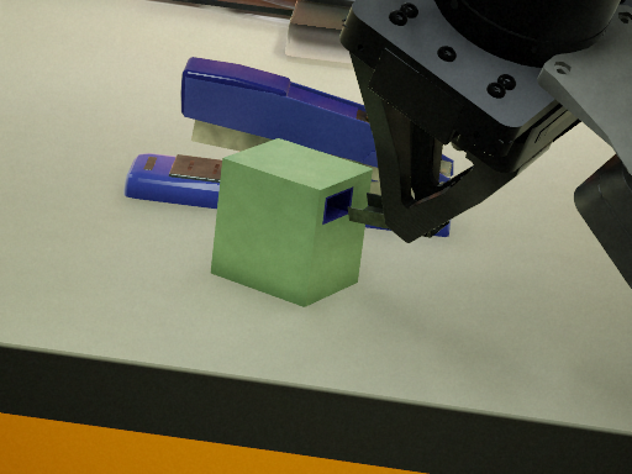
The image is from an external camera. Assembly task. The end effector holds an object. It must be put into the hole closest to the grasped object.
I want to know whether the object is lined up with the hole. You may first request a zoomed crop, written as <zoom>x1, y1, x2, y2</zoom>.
<zoom>290, 110, 420, 240</zoom>
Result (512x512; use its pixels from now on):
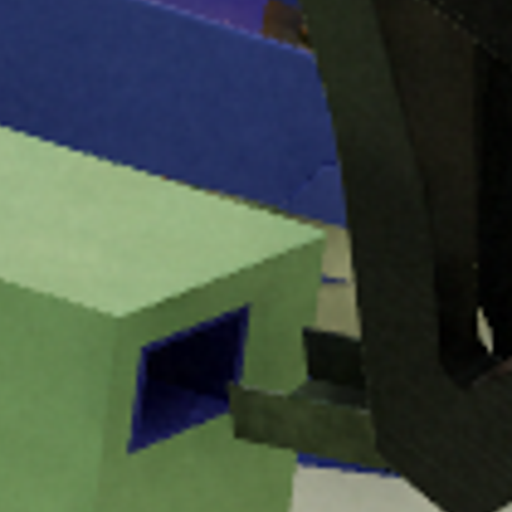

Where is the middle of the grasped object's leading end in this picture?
(269,382)

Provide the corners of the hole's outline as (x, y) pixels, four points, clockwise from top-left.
(147,351), (242,313), (230,404), (136,443)

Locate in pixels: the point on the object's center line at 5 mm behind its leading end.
(315,392)

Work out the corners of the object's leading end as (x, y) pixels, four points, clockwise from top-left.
(226,384), (304,326), (311,381), (234,439)

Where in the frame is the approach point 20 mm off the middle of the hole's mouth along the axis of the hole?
(379,441)

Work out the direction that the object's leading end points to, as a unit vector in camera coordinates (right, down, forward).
[-0.81, -0.18, 0.57]

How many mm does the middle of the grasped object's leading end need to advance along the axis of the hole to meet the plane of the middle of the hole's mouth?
6.7 mm

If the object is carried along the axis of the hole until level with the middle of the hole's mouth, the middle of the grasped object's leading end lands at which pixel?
(207,361)

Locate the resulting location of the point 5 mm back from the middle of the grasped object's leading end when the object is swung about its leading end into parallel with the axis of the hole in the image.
(316,398)

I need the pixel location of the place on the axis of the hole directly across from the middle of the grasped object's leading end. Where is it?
(252,399)

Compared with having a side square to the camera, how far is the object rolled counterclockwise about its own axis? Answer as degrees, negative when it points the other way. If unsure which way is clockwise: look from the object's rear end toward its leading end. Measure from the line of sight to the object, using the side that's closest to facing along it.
32

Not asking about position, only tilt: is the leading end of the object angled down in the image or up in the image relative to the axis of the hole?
down

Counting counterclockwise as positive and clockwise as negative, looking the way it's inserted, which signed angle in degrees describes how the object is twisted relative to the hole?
13°

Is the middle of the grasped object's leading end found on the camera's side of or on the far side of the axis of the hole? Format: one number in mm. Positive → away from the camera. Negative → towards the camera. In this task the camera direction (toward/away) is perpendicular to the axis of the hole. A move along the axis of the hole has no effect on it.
2.1

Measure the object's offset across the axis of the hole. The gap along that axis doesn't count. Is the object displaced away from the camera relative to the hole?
Yes

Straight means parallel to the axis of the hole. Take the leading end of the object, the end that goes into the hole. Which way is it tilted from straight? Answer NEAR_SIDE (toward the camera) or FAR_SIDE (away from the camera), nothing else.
FAR_SIDE

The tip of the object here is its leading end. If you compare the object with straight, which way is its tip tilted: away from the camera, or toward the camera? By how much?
Away from the camera, 6 degrees
